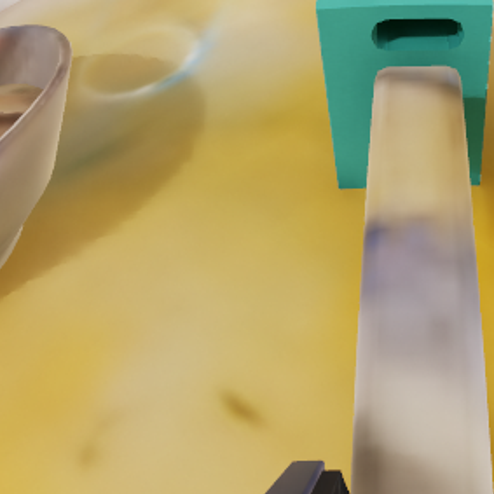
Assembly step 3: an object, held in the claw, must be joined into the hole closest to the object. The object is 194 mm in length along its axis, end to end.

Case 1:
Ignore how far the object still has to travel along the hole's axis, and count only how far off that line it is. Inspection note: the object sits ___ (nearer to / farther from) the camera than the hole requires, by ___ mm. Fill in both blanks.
Farther from, 3 mm

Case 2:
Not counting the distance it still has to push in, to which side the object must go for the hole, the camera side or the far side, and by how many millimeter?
To the camera side, 3 mm.

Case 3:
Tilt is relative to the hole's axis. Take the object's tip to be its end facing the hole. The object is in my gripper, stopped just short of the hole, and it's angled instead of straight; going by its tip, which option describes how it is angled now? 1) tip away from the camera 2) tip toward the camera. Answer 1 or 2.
1

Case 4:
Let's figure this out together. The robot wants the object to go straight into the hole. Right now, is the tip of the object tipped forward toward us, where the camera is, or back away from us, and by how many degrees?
Back away from us, 8 degrees.
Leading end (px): (417, 79)
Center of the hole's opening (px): (417, 34)
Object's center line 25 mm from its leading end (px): (418, 137)
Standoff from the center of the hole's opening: 15 mm
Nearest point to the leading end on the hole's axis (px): (418, 69)
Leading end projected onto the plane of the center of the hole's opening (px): (416, 44)
